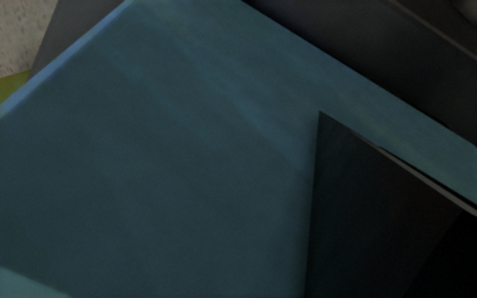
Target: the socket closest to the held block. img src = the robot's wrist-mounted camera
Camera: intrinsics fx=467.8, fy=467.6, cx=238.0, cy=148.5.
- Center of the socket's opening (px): (241,178)
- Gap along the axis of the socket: 8 mm
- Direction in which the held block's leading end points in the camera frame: [0.06, -0.50, 0.86]
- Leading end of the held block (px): (245,184)
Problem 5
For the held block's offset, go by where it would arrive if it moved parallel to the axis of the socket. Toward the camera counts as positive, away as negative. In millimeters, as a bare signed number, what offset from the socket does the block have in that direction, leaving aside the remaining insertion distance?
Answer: 4
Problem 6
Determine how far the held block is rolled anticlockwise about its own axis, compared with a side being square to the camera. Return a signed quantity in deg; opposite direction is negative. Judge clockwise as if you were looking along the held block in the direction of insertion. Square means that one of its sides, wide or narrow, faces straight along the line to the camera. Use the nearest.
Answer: -27
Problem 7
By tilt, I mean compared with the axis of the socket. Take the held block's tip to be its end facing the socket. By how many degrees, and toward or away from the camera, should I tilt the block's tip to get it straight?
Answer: 2 degrees, toward the camera.
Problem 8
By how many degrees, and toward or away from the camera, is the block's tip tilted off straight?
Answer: 2 degrees, away from the camera.
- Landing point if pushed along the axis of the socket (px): (242,159)
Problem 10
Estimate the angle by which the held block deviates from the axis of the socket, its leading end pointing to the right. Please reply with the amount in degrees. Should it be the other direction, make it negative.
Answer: 6
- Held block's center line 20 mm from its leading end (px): (238,265)
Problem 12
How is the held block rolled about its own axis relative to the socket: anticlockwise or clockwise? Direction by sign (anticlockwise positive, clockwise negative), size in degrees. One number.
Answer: 1
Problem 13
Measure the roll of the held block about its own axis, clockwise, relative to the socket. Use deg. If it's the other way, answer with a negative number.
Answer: -1
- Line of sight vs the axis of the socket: 35 deg
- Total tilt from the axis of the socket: 6 deg
